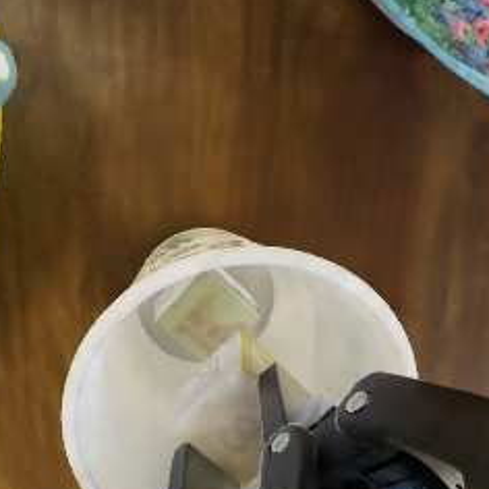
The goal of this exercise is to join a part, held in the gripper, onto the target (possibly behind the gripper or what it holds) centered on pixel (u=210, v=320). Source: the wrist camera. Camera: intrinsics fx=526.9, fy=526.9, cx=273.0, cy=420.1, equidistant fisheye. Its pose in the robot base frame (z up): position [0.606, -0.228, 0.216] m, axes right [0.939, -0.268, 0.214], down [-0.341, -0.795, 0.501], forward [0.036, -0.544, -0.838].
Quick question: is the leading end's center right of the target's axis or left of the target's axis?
right

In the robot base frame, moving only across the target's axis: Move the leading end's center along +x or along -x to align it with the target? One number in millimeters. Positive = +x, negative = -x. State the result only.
-2.7

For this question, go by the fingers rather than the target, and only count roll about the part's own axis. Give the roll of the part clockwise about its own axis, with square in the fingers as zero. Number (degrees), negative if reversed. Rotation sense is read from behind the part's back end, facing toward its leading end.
-0.3

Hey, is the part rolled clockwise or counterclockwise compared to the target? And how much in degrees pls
clockwise, 0.4°

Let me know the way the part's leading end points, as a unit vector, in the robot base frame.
[0.15, -0.03, -0.99]

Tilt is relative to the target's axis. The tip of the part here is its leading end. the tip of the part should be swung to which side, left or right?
left

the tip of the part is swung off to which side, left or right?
right

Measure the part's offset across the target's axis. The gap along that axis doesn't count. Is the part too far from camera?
Yes

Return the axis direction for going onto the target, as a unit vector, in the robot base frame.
[0.00, 0.00, -1.00]

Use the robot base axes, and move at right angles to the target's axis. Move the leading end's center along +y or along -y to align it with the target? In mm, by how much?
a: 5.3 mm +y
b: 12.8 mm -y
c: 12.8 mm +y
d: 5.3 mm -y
c

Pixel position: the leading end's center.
(241, 385)

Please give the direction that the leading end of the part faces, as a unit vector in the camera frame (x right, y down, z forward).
[-0.06, -0.52, 0.85]

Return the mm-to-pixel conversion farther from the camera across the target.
2.5

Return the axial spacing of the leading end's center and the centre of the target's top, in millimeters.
32.9 mm

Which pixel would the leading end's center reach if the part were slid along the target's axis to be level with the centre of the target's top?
(227, 347)
